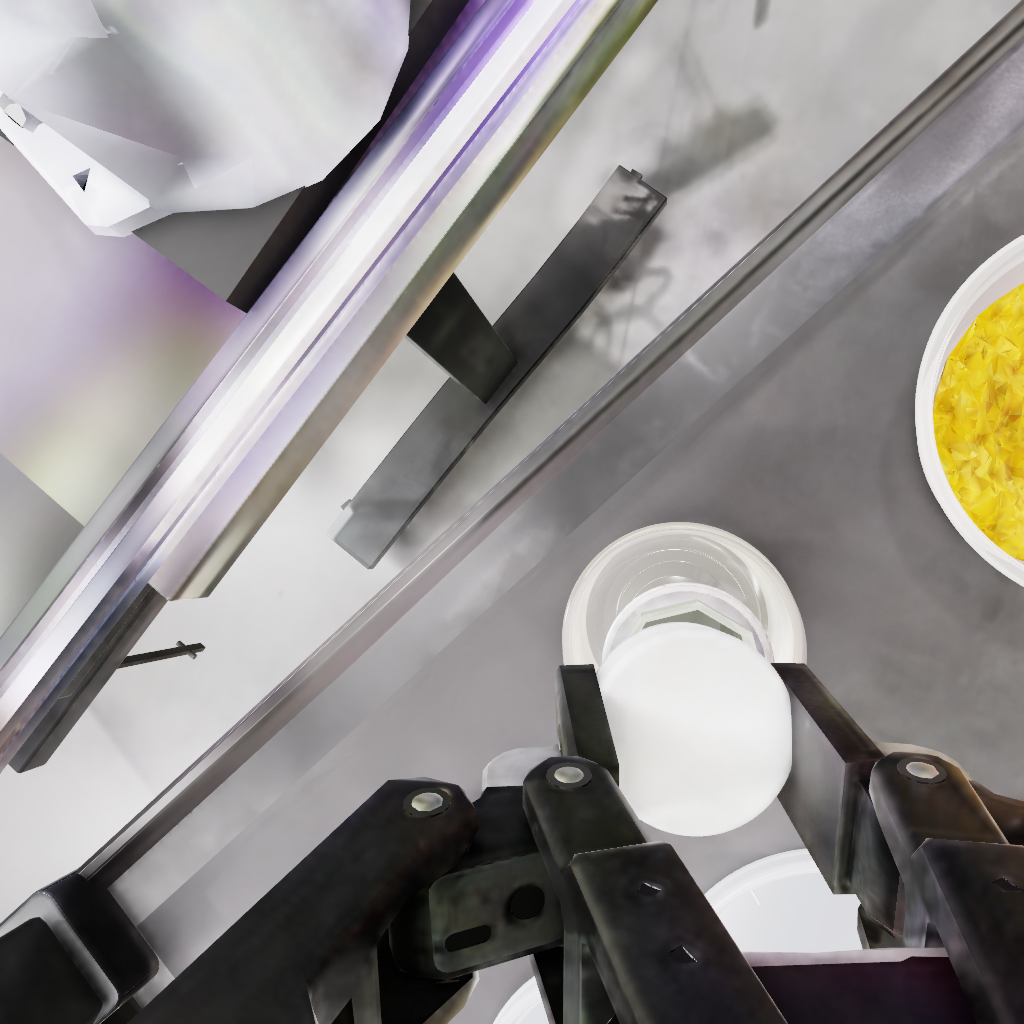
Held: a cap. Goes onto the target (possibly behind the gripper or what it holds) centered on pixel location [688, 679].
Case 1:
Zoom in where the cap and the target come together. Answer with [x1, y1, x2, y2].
[490, 540, 850, 900]
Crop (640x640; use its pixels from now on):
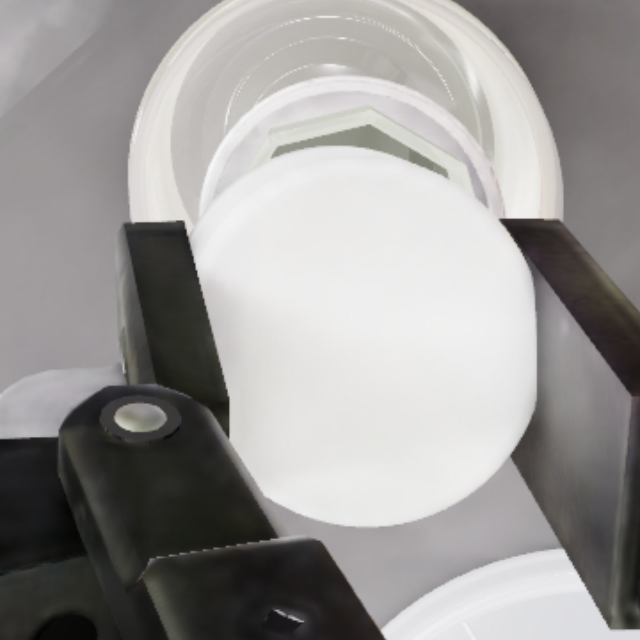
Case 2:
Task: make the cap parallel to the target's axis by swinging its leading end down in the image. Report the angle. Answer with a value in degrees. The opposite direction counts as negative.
-2
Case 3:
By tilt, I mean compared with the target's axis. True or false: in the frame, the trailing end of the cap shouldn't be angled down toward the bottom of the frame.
False
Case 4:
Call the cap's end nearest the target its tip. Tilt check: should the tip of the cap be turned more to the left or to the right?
right
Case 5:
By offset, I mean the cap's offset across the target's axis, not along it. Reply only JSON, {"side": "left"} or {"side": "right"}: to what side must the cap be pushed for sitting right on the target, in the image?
{"side": "right"}
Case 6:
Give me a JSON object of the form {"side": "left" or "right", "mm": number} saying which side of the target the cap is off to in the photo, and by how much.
{"side": "left", "mm": 1.7}
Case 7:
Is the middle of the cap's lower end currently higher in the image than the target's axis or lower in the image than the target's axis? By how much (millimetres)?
6.0 mm lower
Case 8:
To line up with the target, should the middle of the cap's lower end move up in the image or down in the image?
Up
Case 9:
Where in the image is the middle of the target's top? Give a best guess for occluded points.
(353, 247)
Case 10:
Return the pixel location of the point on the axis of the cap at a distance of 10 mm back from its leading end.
(357, 332)
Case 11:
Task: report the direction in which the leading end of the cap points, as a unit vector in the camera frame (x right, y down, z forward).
[0.01, 0.08, 1.00]
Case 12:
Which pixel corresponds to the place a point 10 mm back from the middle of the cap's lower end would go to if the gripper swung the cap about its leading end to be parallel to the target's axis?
(342, 336)
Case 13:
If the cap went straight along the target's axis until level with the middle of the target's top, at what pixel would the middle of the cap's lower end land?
(337, 305)
